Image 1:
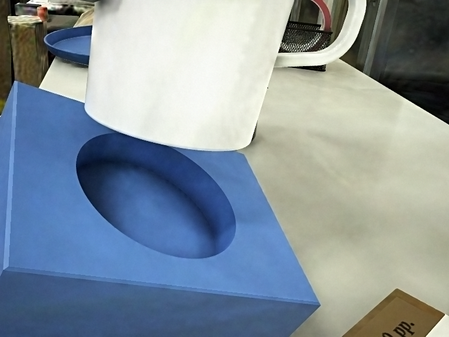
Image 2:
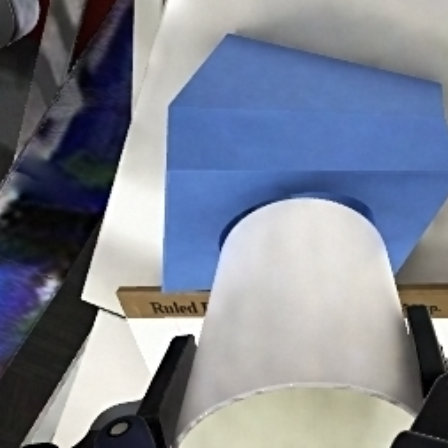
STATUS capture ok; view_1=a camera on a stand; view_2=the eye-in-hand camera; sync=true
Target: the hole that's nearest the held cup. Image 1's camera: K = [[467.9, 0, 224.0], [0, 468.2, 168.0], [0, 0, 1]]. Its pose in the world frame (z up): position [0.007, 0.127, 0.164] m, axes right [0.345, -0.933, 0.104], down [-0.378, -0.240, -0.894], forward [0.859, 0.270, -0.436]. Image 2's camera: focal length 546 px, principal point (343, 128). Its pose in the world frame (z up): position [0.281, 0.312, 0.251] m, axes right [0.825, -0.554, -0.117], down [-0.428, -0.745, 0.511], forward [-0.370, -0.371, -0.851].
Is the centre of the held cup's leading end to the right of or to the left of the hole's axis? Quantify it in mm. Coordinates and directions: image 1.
Left, 11.0 mm

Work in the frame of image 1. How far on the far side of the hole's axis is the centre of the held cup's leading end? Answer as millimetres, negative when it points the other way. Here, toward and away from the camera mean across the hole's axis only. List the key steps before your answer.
Image 1: leading end at (169, 123), hole at (161, 189)
Image 2: leading end at (304, 264), hole at (299, 237)
Let g be the gap along the axis, d the offset away from image 1's camera, and s the offset to the right in image 1
s ≈ -11.0 mm
In image 1 it looks 23.7 mm out along the axis: 0.83 g + 0.55 d + 0.02 s = 23.7
In image 2 it looks 10.7 mm out along the axis: 0.87 g - 0.34 d + 0.34 s = 10.7
Solving: g = 21.1 mm, d = 11.6 mm
So: 11.6

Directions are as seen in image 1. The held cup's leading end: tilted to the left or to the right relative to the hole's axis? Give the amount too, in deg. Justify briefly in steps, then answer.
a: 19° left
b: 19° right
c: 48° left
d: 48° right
Leading end at (169, 123)
30 mm back along its center line: (185, 47)
If it were straight, that would be at (207, 60)
The difference has a component of 27.2 px to the left
At about 2.73 px/mm, that's 27.2 / 2.73 = 10.0 mm
Its rear end leans asin(10.0 / 30) = 19° that way, so its leading end points to the right
So: b

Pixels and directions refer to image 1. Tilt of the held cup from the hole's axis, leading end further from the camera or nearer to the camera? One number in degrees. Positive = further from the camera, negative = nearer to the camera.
-11
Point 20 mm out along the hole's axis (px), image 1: (185, 152)
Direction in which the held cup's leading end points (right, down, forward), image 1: [-0.23, 0.93, 0.30]
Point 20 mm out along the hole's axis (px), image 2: (305, 279)
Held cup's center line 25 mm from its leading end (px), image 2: (304, 313)
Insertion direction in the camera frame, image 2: [-0.19, -0.75, 0.63]
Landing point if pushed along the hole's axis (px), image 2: (297, 218)
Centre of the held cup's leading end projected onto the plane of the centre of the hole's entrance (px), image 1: (146, 162)
